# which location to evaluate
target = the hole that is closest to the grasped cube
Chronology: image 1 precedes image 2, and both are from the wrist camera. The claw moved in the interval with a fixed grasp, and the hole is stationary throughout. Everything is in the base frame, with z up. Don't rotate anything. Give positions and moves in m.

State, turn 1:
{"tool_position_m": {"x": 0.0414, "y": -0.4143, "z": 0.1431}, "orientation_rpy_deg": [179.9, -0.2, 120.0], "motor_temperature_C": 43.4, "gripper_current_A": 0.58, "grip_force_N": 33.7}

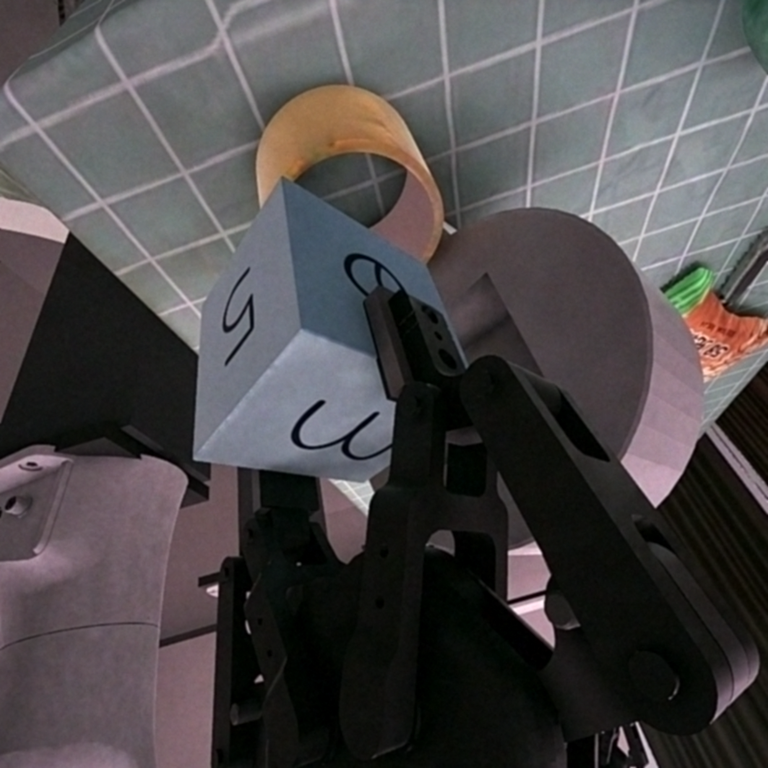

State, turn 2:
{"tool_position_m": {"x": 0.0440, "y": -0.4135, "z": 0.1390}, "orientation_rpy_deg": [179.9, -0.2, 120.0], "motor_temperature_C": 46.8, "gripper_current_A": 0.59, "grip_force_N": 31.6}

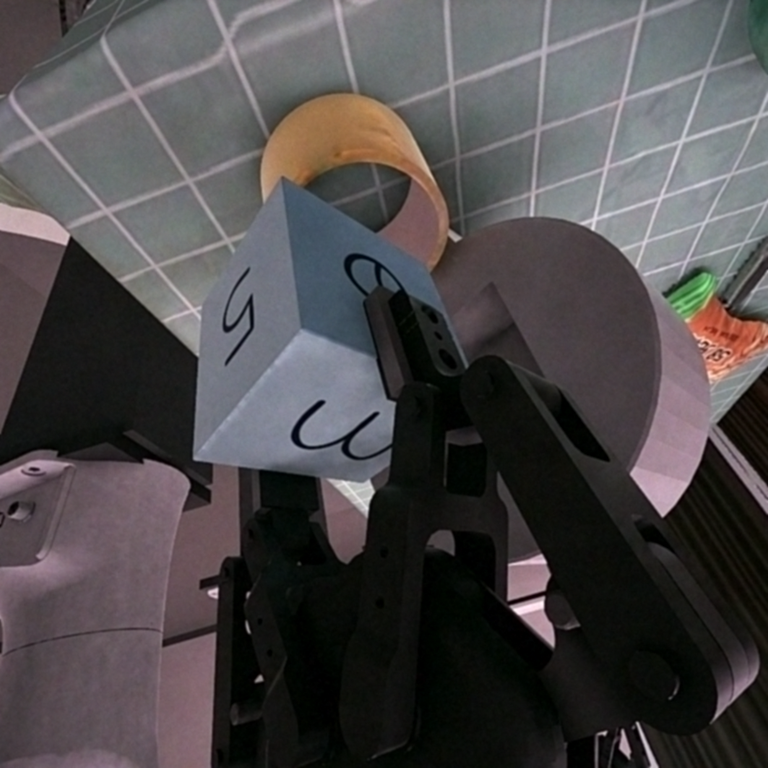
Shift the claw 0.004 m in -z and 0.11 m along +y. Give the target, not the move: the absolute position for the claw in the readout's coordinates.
{"x": 0.0440, "y": -0.3035, "z": 0.1350}
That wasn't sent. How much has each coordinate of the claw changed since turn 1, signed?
{"x": 0.0026, "y": 0.0008, "z": -0.0041}
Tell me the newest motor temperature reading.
46.8 C
